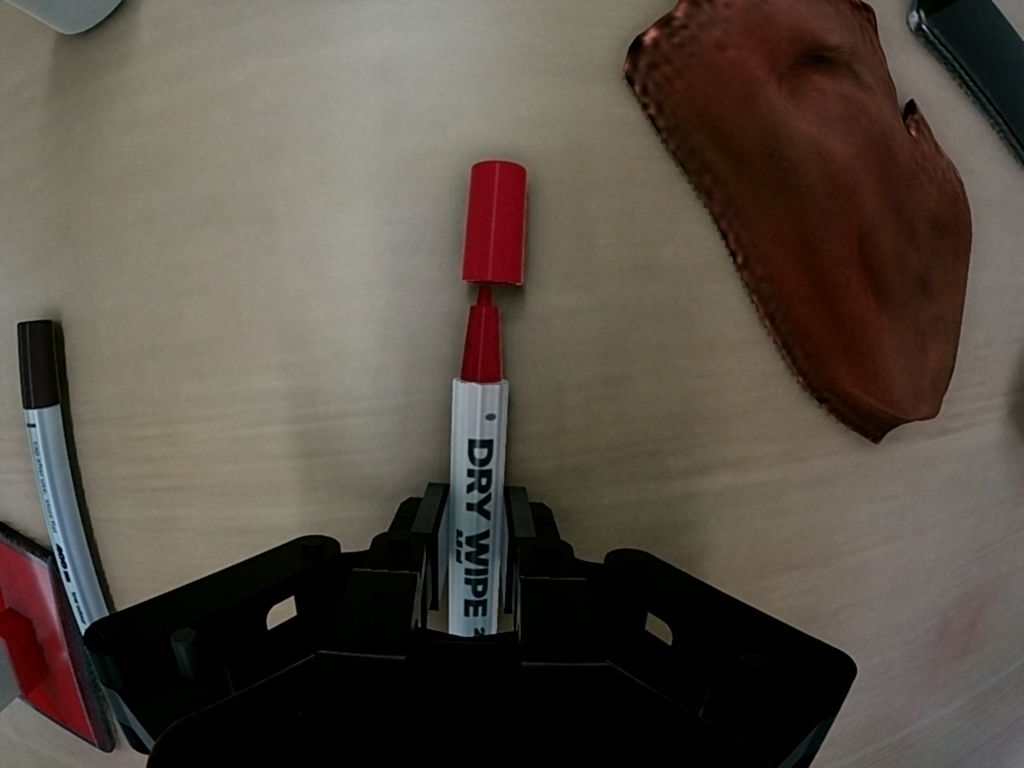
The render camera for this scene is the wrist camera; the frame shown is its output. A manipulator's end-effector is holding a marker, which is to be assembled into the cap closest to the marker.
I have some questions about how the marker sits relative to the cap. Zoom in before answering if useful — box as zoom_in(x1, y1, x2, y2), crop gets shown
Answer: zoom_in(400, 230, 550, 380)
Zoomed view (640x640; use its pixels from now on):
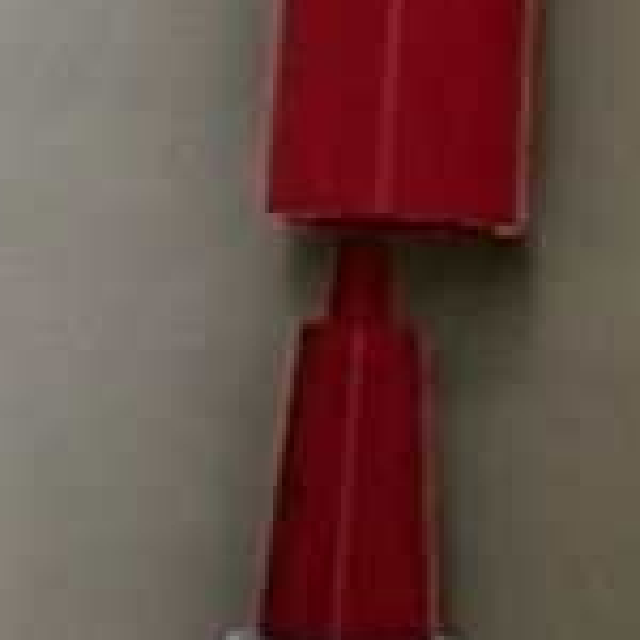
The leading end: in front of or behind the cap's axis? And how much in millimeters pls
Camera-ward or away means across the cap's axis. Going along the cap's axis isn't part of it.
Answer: Can't tell exactly from this view: somewhere between 2.0 mm in front and 21.0 mm behind. I'd look again from closer, or from another side.
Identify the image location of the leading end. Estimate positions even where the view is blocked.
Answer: (363, 245)
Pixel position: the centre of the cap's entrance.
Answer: (391, 224)
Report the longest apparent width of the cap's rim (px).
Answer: 225 px
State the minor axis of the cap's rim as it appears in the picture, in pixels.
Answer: 11 px
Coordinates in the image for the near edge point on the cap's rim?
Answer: (392, 218)
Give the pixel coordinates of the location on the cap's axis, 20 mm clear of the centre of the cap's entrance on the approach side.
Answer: (373, 536)
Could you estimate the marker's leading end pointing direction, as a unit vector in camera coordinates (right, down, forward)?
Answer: [0.05, -0.99, -0.14]
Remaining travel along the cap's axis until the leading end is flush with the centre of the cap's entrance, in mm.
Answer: 1.4 mm
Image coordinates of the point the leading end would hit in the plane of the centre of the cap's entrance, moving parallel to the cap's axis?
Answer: (364, 224)
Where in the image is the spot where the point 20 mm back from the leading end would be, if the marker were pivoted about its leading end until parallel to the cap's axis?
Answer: (346, 553)
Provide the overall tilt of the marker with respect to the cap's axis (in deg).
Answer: 1 degree
